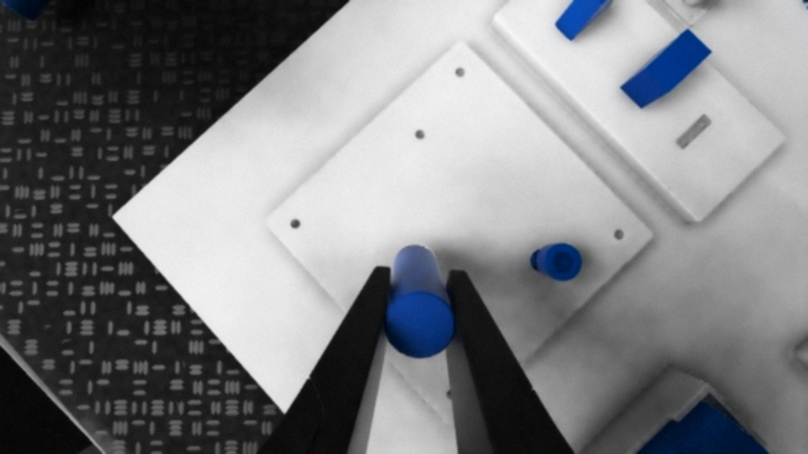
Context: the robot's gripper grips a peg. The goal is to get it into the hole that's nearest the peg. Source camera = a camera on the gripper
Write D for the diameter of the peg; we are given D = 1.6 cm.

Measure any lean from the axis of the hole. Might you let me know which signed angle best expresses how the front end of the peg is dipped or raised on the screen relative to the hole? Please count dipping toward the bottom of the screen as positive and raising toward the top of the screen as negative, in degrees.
-12.3°
